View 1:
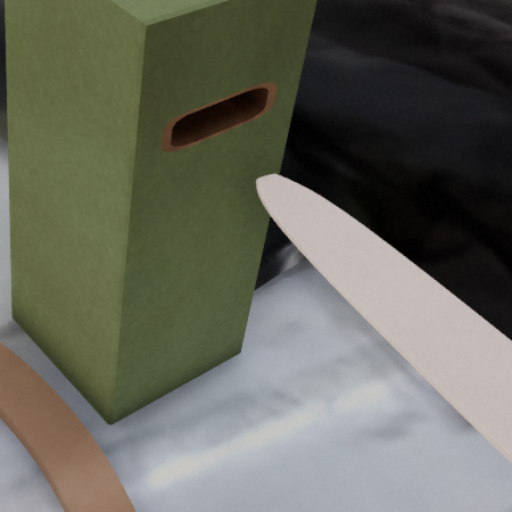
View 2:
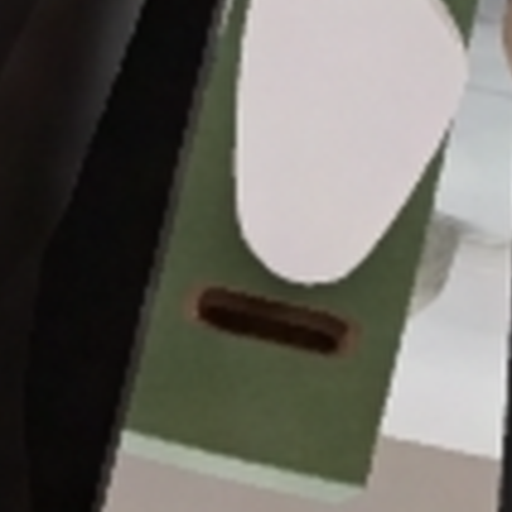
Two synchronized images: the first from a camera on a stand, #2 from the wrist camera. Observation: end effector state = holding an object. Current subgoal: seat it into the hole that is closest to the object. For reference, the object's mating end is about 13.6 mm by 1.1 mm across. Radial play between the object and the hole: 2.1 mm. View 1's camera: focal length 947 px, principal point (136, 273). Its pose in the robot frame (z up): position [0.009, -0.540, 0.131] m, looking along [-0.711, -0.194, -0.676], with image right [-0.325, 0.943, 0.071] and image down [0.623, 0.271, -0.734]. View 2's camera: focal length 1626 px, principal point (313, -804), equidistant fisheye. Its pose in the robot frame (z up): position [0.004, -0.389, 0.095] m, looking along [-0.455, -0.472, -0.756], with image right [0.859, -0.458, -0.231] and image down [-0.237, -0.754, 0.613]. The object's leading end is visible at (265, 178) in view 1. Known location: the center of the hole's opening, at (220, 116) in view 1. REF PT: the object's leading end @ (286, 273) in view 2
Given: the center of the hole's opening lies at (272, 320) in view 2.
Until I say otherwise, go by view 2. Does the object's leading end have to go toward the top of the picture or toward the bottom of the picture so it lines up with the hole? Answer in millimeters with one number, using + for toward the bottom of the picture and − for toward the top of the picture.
4

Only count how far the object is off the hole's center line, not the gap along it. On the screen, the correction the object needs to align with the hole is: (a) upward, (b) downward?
(b) downward

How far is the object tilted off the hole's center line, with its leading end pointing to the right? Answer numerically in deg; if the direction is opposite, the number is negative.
-1

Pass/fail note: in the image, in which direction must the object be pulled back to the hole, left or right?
Left

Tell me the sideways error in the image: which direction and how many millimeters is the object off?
Right, 1 mm

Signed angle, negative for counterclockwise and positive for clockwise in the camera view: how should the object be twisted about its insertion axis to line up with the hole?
-12°

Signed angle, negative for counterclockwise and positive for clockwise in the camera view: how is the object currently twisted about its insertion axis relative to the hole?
12°

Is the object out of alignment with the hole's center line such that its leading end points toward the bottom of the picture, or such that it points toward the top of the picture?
down

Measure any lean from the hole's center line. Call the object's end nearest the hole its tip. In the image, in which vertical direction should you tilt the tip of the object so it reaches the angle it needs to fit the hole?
Up
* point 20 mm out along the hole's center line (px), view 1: (323, 191)
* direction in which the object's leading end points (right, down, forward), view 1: [-0.61, -0.64, 0.47]
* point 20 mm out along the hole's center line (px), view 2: (285, 291)
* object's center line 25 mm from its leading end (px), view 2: (308, 201)
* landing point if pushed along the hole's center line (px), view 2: (280, 288)
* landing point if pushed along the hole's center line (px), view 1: (217, 141)

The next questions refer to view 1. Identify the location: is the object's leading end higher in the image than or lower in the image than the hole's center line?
lower

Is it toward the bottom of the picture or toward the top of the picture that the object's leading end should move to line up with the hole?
up

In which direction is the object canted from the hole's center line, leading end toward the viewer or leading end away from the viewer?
toward

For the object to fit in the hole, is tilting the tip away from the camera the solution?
Yes
